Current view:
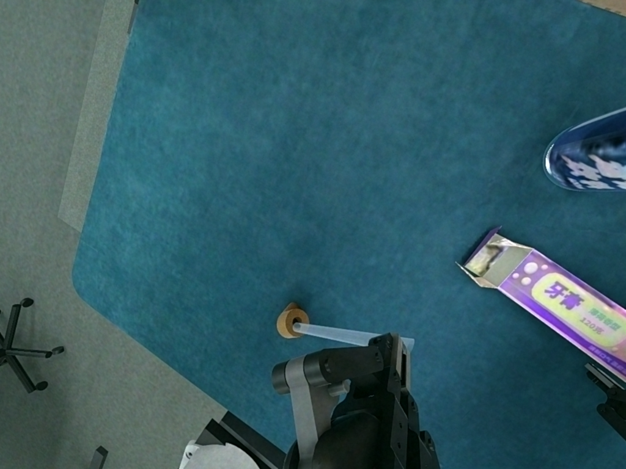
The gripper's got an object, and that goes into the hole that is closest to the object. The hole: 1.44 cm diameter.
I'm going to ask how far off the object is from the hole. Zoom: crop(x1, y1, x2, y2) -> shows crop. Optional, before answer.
crop(250, 280, 350, 380)
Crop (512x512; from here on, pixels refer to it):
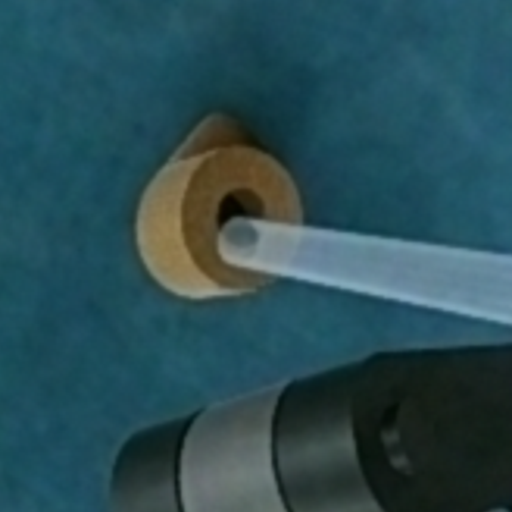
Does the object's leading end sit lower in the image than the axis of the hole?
Yes
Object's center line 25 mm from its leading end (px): (283, 249)
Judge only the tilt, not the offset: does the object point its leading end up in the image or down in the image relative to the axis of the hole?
Up
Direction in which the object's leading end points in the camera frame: [-0.47, 0.23, 0.85]
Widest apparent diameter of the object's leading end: 48 px
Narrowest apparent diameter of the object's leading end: 40 px
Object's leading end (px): (238, 241)
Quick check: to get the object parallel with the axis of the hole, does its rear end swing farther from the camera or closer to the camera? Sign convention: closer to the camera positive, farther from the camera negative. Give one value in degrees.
-3
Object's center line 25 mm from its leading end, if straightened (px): (286, 232)
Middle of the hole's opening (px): (242, 217)
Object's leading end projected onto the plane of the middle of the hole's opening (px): (220, 244)
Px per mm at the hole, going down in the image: 4.1
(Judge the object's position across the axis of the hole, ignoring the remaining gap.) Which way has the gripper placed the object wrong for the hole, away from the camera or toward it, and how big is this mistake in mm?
Toward the camera, 7.4 mm.
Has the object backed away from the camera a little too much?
No
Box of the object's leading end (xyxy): [218, 217, 258, 264]
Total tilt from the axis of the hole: 9°
